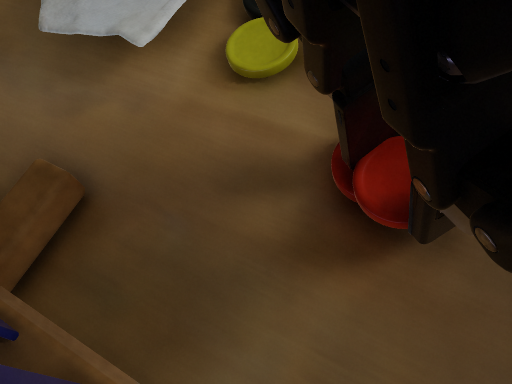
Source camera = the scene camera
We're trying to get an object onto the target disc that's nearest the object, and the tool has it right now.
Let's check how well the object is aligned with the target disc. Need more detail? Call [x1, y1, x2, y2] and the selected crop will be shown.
[252, 60, 512, 320]
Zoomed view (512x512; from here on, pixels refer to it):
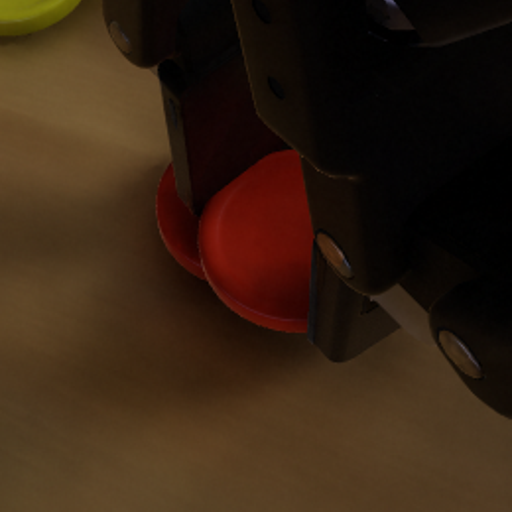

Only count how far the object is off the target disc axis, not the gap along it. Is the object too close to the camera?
Yes.

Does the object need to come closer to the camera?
No.

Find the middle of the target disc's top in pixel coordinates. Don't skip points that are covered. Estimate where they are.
(245, 196)

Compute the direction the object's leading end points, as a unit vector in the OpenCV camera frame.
[0.26, 0.45, 0.86]

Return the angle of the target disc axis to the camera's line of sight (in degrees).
32 deg

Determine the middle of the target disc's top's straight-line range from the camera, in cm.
17.1 cm

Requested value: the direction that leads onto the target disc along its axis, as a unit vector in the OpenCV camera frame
[0.22, 0.47, 0.85]

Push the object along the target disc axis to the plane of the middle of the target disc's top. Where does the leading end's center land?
(296, 255)
